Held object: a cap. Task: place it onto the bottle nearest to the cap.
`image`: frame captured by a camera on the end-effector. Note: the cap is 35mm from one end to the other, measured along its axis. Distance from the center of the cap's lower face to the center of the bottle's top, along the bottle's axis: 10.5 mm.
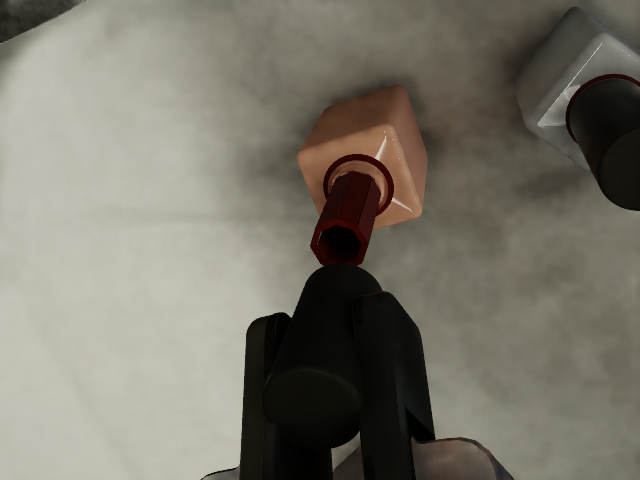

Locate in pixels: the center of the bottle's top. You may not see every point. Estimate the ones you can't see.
(339, 245)
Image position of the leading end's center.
(343, 298)
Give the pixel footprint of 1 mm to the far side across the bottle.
4.1
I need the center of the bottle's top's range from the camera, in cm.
14.3 cm
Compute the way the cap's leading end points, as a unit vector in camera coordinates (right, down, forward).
[0.18, -0.44, 0.88]
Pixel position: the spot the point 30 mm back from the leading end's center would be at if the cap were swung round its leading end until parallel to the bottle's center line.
(316, 394)
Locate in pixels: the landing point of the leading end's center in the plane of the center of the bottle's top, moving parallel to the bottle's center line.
(350, 273)
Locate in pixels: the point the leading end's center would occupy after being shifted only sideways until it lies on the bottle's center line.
(331, 269)
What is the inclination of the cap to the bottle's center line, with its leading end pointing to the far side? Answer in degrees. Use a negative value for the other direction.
0.8
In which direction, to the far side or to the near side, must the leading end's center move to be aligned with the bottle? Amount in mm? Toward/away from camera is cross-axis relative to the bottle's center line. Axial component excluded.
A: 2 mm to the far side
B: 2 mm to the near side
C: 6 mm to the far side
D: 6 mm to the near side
D
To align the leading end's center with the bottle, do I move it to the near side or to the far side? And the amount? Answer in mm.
near side, 6 mm
